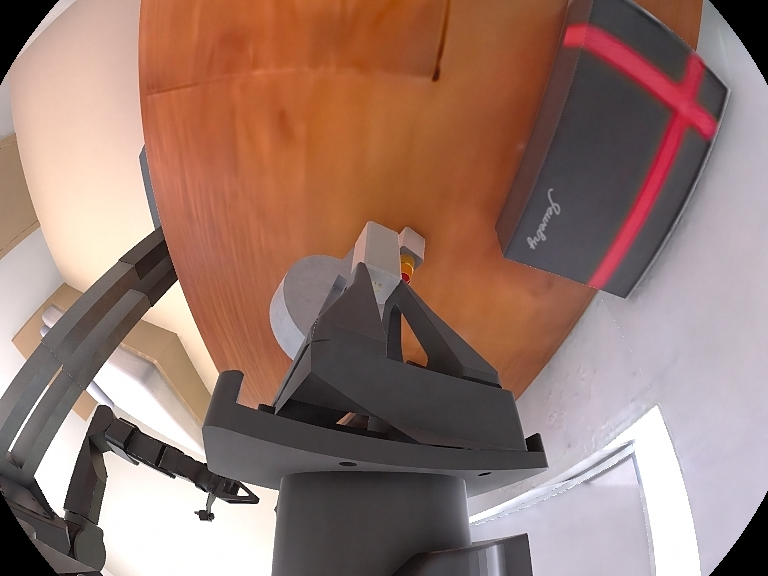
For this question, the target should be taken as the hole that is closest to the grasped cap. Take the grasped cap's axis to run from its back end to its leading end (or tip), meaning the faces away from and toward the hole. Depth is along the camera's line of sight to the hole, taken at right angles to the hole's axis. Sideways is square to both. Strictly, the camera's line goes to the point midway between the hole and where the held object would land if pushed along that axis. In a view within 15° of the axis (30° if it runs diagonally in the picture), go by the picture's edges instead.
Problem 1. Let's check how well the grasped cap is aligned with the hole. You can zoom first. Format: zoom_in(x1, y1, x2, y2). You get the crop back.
zoom_in(250, 180, 430, 360)
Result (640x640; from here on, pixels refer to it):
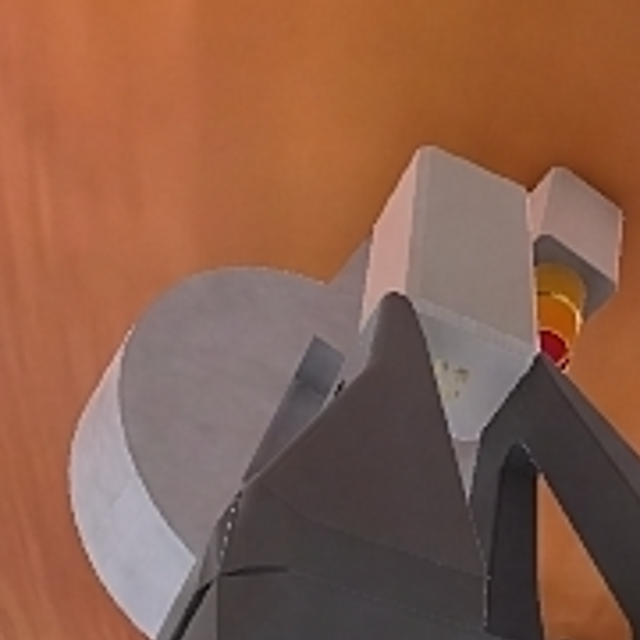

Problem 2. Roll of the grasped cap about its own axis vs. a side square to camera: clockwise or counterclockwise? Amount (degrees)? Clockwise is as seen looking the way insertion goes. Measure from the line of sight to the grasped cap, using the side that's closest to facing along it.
18 degrees counterclockwise

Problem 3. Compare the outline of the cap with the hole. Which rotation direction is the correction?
Clockwise

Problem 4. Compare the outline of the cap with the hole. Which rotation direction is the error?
Counterclockwise

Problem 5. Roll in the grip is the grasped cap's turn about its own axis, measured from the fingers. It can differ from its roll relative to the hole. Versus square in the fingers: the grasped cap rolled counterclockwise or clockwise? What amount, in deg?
0 degrees

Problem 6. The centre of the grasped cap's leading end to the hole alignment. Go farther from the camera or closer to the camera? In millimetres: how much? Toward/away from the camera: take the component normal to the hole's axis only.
6 mm farther

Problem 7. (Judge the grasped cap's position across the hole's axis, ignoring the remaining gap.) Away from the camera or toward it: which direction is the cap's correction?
Away from the camera.

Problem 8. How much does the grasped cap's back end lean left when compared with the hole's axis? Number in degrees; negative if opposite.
8
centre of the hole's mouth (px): (330, 437)
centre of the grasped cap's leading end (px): (417, 334)
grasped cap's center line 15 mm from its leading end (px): (460, 268)
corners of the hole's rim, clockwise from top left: (314, 334), (406, 396), (350, 555), (239, 485)
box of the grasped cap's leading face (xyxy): [346, 234, 475, 450]
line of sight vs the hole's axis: 47 degrees
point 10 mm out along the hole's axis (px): (357, 407)
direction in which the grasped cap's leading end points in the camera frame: [-0.47, 0.66, 0.59]
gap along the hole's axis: 35 mm
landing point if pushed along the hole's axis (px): (313, 450)
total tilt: 8 degrees
